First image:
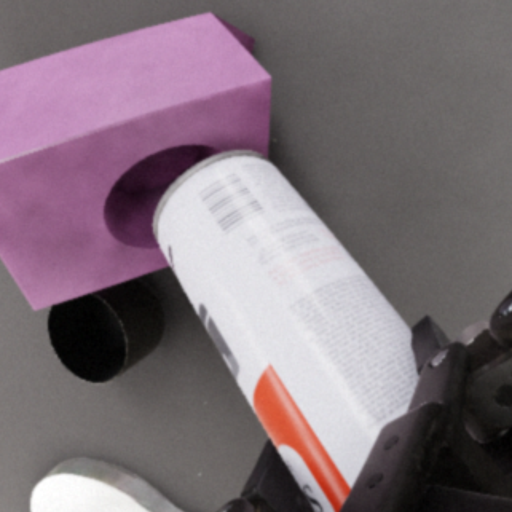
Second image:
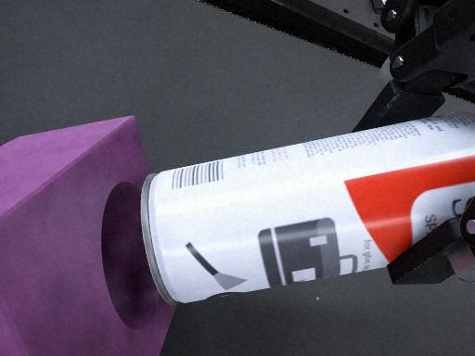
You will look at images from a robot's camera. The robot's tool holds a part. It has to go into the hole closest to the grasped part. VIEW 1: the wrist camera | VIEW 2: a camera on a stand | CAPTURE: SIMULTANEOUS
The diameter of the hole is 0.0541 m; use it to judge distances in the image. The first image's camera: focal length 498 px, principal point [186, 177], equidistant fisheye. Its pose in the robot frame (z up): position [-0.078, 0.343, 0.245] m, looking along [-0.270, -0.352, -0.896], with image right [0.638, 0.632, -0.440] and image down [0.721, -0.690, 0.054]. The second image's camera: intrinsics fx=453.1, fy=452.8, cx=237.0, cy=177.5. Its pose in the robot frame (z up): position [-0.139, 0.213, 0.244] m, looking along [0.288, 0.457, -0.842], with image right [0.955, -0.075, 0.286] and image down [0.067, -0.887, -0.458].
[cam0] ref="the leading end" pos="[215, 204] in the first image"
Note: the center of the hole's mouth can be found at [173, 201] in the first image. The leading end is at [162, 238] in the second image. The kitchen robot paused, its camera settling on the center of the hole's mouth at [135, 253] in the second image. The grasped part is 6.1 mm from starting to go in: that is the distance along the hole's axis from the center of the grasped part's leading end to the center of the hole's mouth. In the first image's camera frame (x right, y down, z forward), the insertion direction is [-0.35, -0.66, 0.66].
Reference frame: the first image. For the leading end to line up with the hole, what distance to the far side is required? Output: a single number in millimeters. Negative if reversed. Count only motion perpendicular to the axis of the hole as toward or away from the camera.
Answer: -6.1
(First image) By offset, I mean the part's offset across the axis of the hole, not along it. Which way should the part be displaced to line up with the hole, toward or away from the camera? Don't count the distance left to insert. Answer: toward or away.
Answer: toward
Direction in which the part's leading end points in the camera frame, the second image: [-0.98, 0.19, 0.08]
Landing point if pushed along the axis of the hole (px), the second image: [148, 240]
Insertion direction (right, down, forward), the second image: [-0.98, 0.16, 0.15]
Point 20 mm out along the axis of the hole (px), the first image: [192, 240]
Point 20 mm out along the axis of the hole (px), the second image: [187, 246]
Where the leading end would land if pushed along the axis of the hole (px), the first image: [209, 193]
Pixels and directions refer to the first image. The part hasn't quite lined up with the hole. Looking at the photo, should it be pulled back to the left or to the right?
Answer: It should be pulled back to the left.
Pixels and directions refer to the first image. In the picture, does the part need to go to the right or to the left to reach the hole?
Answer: It needs to go to the left.
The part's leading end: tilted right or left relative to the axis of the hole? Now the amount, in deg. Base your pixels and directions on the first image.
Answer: 5° left
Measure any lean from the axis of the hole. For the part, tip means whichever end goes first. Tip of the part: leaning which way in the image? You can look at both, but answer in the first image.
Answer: Left
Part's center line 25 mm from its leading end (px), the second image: [223, 226]
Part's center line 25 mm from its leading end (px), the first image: [248, 251]
